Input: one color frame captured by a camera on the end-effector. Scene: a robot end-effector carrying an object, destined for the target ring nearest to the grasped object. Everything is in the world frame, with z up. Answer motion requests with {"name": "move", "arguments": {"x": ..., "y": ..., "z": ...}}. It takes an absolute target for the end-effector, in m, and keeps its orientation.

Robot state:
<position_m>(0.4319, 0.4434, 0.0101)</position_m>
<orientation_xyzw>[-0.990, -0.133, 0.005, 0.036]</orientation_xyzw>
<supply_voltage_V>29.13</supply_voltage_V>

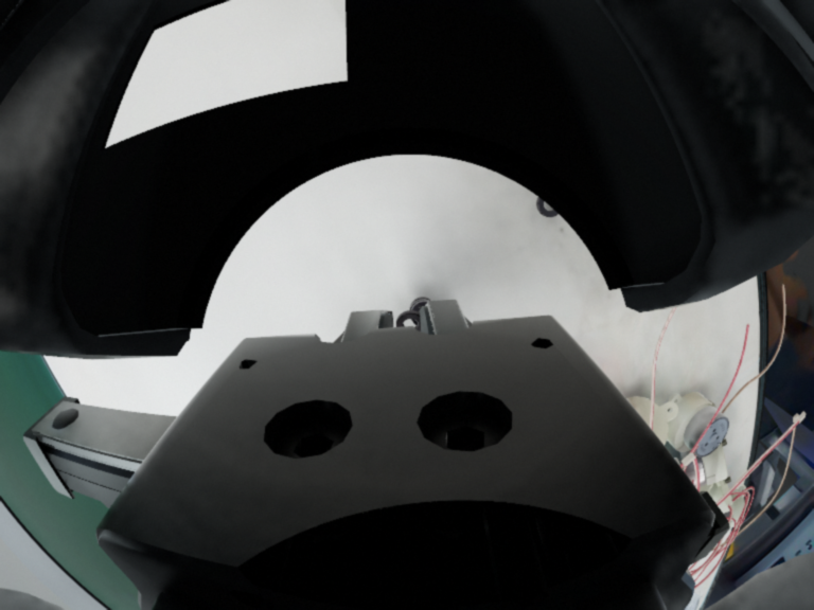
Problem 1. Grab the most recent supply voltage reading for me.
29.13 V
